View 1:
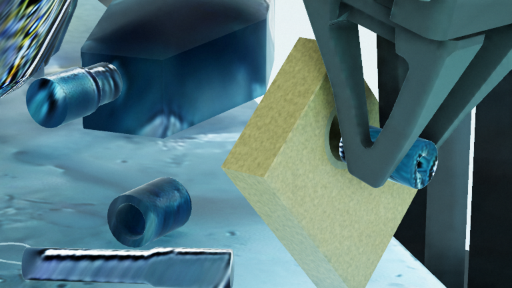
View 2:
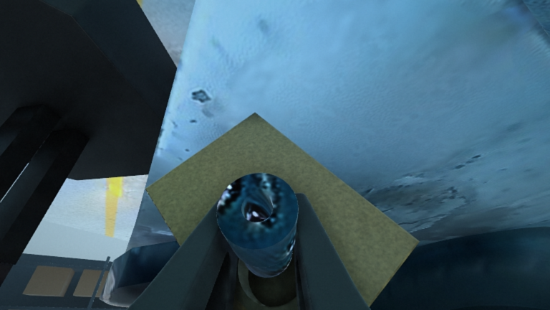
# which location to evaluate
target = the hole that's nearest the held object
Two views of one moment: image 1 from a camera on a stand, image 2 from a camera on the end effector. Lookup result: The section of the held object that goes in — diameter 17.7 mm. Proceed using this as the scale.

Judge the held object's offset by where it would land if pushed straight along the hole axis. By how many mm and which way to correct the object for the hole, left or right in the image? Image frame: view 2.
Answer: 1.5 mm right

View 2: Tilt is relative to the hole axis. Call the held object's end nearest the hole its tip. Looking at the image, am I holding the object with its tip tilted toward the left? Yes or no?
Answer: Yes

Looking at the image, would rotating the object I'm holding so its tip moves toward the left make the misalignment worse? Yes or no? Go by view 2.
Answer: Yes

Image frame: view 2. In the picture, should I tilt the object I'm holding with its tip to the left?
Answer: No

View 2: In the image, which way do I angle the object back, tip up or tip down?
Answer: Tip up

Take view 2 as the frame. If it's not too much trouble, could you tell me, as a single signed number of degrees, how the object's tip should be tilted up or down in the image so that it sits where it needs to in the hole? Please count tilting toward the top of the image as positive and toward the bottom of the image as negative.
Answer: +4°

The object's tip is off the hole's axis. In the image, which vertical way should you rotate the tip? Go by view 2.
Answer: Up

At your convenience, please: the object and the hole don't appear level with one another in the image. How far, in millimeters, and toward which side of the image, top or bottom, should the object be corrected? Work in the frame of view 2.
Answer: Toward the bottom, 4.2 mm

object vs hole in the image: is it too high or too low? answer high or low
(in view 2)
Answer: high

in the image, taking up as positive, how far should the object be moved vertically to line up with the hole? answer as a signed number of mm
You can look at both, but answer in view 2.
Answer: -4.2 mm
